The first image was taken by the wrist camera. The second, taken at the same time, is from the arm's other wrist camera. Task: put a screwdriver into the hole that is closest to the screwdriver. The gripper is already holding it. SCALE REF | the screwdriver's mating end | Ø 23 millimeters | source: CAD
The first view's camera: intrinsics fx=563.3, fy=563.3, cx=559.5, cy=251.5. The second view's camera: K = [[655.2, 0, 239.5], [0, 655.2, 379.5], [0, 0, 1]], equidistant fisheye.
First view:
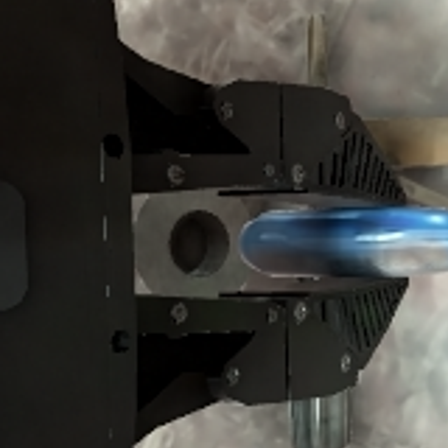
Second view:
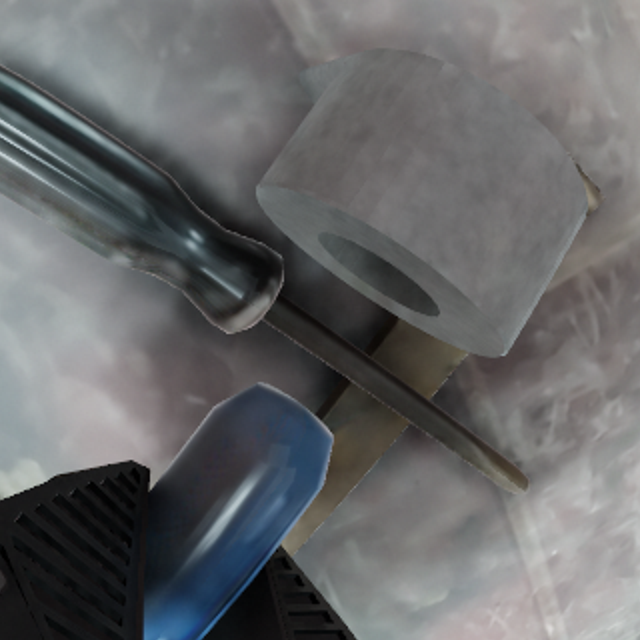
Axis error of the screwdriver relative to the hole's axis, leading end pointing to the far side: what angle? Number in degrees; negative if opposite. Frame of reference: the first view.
-9
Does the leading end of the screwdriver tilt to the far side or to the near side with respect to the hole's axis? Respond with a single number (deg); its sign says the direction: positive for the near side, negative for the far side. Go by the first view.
9
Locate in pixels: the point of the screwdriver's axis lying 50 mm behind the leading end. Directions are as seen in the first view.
[383, 243]
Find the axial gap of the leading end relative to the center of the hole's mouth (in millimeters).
26.0 mm
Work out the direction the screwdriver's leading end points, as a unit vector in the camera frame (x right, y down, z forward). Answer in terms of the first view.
[-0.99, 0.01, 0.13]
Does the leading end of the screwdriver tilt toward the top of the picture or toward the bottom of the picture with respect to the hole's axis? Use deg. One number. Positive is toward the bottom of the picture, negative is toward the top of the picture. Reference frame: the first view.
1
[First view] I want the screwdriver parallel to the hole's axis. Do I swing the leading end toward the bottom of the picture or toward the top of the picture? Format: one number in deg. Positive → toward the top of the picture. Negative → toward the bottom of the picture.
1
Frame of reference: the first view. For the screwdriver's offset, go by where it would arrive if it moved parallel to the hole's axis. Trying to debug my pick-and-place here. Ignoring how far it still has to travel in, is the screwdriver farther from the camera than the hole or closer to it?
Closer
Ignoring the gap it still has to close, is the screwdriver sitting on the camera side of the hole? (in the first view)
Yes
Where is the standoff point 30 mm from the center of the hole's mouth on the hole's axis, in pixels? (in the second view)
[282, 419]
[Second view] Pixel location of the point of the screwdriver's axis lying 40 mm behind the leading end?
[170, 572]
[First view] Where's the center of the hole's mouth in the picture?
[201, 243]
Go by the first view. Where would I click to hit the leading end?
[250, 244]
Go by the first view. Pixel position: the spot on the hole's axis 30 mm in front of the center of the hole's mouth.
[265, 244]
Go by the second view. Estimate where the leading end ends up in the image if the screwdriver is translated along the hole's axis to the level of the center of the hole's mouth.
[385, 276]
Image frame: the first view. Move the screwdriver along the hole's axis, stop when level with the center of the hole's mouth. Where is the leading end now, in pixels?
[193, 243]
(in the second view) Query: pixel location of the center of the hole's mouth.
[378, 275]
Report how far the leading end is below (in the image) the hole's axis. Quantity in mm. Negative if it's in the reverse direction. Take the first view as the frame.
0.1
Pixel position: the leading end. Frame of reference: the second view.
[301, 403]
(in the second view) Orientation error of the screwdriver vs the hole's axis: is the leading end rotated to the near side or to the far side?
Near side
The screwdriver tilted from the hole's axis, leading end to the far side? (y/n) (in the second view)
No
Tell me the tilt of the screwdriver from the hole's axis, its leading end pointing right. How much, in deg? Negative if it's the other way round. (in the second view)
3
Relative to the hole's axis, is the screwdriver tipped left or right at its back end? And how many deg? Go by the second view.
Left, 3°
